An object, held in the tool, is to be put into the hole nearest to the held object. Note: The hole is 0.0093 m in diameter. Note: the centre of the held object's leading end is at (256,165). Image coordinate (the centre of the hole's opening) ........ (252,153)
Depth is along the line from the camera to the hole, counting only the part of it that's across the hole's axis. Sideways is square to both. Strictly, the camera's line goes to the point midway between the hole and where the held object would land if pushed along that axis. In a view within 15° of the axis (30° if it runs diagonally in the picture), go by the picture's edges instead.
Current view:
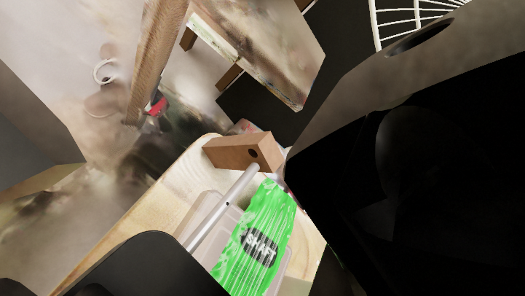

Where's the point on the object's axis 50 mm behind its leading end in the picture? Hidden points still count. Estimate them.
(215,215)
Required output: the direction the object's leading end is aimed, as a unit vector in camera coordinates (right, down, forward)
[0.53, -0.58, 0.61]
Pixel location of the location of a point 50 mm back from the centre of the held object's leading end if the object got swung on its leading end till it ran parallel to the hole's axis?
(211,214)
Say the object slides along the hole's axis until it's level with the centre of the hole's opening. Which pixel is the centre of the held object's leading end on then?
(259,161)
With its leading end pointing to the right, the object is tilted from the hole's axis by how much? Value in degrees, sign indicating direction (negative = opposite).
-2
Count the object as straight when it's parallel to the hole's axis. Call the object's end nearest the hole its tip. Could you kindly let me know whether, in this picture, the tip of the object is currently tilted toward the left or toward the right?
The tip is tilted toward the left.
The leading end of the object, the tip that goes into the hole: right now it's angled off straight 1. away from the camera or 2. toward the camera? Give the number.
1
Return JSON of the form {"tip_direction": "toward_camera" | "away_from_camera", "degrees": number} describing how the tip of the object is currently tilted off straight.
{"tip_direction": "away_from_camera", "degrees": 5}
